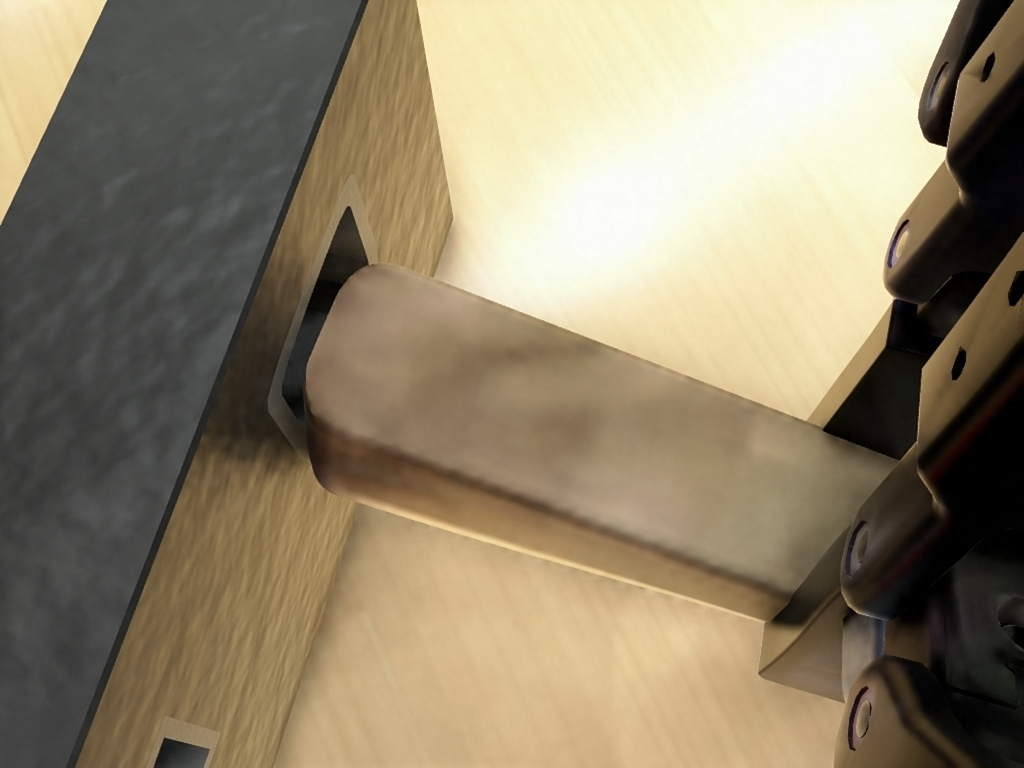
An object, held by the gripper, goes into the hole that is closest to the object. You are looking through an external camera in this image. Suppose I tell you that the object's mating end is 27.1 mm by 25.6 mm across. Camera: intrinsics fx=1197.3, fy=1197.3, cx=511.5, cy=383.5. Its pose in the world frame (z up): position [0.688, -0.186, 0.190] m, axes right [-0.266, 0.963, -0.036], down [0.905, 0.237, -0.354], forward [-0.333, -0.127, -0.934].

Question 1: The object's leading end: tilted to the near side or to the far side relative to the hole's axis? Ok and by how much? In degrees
Near side, 3°
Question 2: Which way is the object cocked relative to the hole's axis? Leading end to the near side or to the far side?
Near side
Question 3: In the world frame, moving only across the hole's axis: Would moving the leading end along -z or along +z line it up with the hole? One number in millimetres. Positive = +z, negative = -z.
-2.5
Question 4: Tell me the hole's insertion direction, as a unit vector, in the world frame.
[0.00, -1.00, 0.00]
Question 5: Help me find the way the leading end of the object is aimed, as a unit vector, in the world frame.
[-0.02, -1.00, 0.07]
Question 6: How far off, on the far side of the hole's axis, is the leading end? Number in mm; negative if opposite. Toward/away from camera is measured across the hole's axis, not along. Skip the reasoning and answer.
-4.6
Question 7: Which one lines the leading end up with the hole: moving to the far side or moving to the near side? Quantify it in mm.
Far side, 4.6 mm
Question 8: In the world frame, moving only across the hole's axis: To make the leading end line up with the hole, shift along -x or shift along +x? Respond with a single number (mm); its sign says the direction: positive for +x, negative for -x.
-6.9
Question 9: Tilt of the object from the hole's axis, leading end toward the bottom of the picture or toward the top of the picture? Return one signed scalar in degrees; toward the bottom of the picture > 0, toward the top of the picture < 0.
-2
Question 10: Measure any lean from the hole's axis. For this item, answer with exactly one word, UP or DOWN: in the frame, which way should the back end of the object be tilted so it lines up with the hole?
UP
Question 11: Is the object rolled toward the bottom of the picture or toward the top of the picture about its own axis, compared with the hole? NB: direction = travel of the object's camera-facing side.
Up
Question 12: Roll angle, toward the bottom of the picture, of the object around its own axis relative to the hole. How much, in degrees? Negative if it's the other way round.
-10
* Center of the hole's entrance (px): (333, 334)
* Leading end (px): (321, 375)
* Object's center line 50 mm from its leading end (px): (690, 482)
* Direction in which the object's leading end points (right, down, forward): [-0.96, -0.27, 0.07]
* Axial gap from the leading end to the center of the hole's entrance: 1.1 mm
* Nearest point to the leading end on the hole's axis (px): (341, 336)
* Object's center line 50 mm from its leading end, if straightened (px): (695, 469)
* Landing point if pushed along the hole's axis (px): (313, 373)
